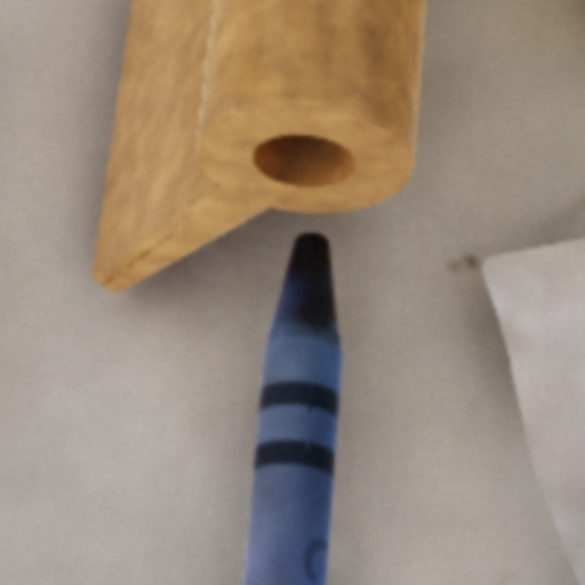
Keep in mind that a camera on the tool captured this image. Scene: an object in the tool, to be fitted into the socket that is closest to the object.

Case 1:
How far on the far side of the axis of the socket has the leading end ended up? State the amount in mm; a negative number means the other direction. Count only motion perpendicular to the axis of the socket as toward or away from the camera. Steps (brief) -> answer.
Leading end at (312, 237), socket at (304, 161)
Gap along the axis ≈ 4.0 mm
Pushed straight in, it lands at (315, 202)
Its miss has a component of 39.9 px to the far side
Scale that way ≈ 4.86 px/mm
Offset = 39.9 / 4.86 = 8.2 mm
Final answer: 8.2
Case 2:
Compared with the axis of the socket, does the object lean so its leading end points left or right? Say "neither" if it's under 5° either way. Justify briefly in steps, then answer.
Leading end at (312, 237)
30 mm back along its center line: (289, 522)
If it were straight, that would be at (285, 516)
The difference has a component of 4.5 px right
At about 10.52 px/mm, that's 4.5 / 10.52 = 0.4 mm
Its back end leans asin(0.4 / 30) = 1° that way, so its leading end points left
Final answer: neither
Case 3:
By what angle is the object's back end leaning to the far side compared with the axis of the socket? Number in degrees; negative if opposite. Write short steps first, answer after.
If it were straight, the object would be seen about 62° from end-on
It's seen about 65° from end-on
Its back end leans 65 - 62 = 3° to the far side, so its leading end points to the near side
Final answer: 3
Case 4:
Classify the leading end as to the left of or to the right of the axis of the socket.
right
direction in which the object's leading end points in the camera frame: [0.09, -0.92, 0.39]
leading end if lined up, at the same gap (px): (300, 197)
